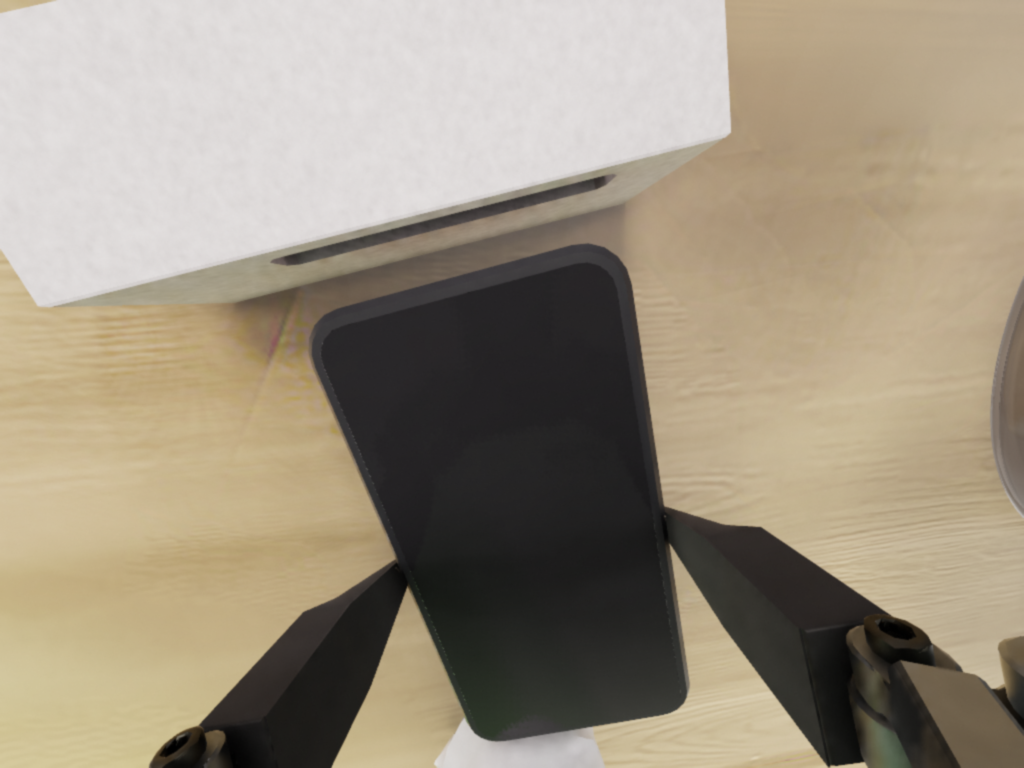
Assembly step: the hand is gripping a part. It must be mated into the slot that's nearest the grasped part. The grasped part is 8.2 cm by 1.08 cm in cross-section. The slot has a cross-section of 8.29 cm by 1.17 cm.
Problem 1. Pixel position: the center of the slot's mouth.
(447, 221)

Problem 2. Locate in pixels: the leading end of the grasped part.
(454, 278)

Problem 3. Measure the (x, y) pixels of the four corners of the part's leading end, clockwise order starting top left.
(313, 314), (597, 237), (588, 243), (334, 312)

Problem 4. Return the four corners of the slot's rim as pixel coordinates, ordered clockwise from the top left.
(262, 261), (621, 171), (602, 187), (292, 266)

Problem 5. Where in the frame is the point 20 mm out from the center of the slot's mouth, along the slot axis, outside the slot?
(470, 304)

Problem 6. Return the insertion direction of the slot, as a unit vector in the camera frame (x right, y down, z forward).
[-0.24, -0.93, -0.28]

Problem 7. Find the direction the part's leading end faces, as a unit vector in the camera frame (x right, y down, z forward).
[-0.25, -0.93, -0.27]

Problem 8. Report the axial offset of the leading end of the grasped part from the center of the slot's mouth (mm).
13 mm

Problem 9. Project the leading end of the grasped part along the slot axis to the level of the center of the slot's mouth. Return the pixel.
(438, 221)

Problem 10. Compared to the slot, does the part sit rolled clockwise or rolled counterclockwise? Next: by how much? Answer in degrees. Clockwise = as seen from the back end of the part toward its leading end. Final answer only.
Counterclockwise, 5.9°

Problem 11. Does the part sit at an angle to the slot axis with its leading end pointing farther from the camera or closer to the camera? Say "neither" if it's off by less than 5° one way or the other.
neither

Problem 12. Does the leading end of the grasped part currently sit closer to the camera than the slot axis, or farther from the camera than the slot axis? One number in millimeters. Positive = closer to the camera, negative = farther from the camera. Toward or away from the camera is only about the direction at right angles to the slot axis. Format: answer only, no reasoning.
+2

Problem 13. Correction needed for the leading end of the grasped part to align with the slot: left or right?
Right

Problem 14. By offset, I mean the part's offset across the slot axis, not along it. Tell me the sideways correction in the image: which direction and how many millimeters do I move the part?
Right, 2 mm
